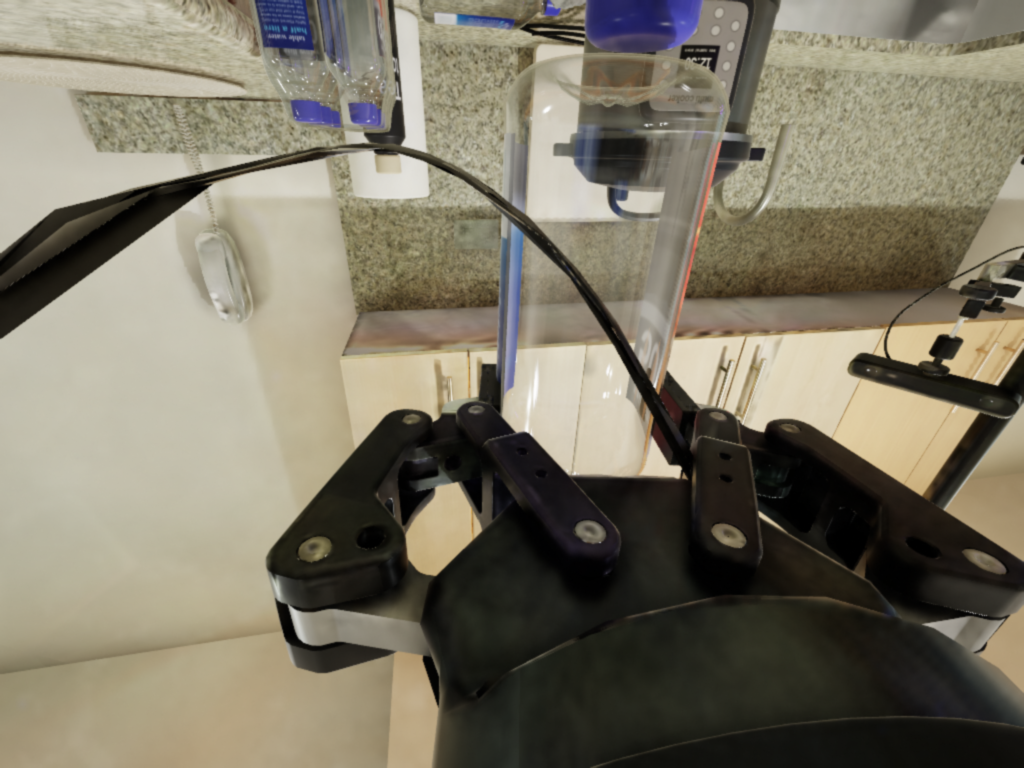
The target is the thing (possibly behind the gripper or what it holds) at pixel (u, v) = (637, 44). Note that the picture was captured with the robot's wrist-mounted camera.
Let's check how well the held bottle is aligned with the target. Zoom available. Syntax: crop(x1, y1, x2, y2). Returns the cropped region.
crop(400, 0, 840, 440)
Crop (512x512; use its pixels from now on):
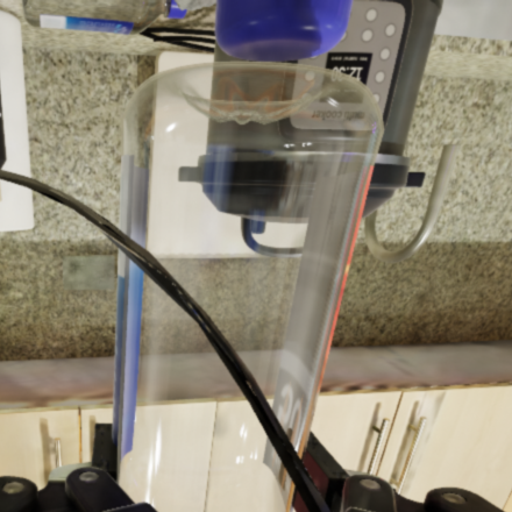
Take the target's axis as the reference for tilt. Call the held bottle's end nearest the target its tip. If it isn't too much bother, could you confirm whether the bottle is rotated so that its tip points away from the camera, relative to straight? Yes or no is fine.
Yes
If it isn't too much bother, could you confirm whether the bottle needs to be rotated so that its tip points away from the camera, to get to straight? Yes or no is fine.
No
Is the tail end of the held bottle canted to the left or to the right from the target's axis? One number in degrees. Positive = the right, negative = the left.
-1
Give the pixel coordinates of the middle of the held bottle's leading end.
[249, 85]
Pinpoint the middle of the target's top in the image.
[276, 51]
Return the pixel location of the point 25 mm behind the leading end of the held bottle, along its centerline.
[234, 196]
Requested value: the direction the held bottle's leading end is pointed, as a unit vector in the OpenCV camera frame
[0.05, -0.89, -0.45]
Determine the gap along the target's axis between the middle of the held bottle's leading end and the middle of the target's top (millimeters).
6
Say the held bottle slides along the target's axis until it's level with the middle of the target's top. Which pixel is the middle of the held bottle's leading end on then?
[252, 53]
